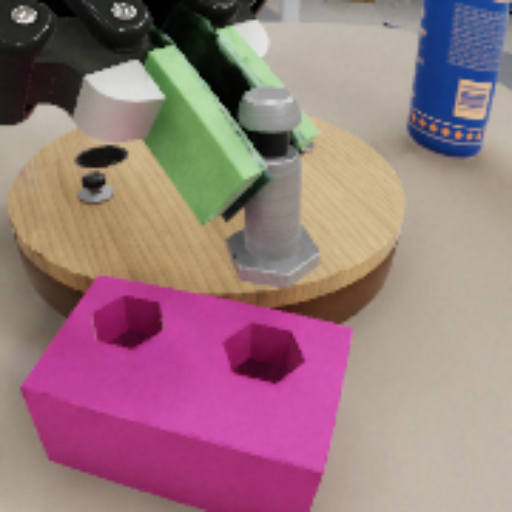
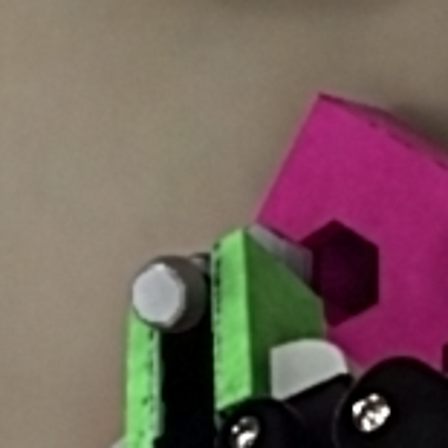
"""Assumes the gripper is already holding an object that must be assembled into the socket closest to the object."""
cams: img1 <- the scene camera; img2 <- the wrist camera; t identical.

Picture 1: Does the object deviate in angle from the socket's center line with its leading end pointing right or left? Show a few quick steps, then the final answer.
Leading end at [272, 261]
30 mm back along its center line: [270, 141]
If it were straight, that would be at [280, 140]
The difference has a component of 9.4 px left
At about 5.13 px/mm, that's 9.4 / 5.13 = 1.8 mm
Its tail end leans asin(1.8 / 30) = 3° that way, so its leading end points right
Final answer: right
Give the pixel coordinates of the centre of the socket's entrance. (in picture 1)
[263, 351]
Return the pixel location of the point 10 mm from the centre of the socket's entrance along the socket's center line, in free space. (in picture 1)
[266, 324]
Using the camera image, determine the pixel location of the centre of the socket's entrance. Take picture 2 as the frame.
[334, 273]
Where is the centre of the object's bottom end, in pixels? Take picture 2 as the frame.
[267, 280]
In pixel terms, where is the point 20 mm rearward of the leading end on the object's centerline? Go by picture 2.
[218, 287]
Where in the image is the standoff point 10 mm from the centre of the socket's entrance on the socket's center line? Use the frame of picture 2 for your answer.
[314, 276]
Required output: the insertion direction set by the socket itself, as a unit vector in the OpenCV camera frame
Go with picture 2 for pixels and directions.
[0.52, -0.11, 0.84]
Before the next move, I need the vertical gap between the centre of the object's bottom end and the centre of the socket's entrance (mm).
29.7
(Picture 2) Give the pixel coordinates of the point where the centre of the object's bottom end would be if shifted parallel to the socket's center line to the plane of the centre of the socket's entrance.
[334, 272]
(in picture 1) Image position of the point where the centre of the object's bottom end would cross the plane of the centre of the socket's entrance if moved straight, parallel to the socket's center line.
[263, 352]
